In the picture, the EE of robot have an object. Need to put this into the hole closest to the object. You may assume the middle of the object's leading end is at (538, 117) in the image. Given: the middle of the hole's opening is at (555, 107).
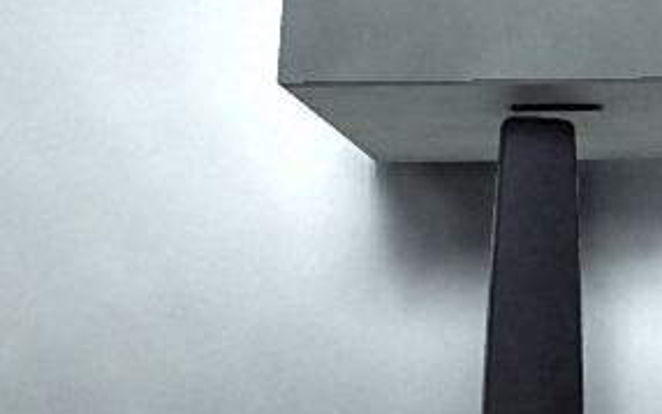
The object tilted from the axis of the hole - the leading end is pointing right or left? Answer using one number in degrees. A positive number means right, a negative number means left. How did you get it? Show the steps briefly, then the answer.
Leading end at (538, 117)
30 mm back along its center line: (534, 351)
If it were straight, that would be at (535, 352)
The difference has a component of 1.3 px left
At about 8.07 px/mm, that's 1.3 / 8.07 = 0.2 mm
Its back end leans asin(0.2 / 30) = 0° that way
Answer: 0
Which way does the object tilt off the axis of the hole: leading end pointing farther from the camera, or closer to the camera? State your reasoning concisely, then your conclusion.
If it were straight, the object would be seen about 78° from end-on
It's seen about 74° from end-on
Its back end leans 78 - 74 = 4° closer to the camera, so its leading end points farther from the camera
Answer: farther
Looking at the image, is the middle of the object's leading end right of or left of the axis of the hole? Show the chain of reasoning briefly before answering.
Leading end at (538, 117), hole at (555, 107)
Gap along the axis ≈ 1.4 mm
Pushed straight in, it lands at (538, 107)
Its miss has a component of 16.9 px left
Scale that way ≈ 7.57 px/mm
Offset = 16.9 / 7.57 = 2.2 mm
Answer: left
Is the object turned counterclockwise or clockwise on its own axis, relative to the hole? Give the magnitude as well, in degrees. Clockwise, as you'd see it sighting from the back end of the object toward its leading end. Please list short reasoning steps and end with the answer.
Across its leading end, its midline runs from (502, 115) to (573, 119)
Matched to the hole, that would run from (501, 118) to (574, 116)
So it's rolled about 16° clockwise
Answer: 16° clockwise
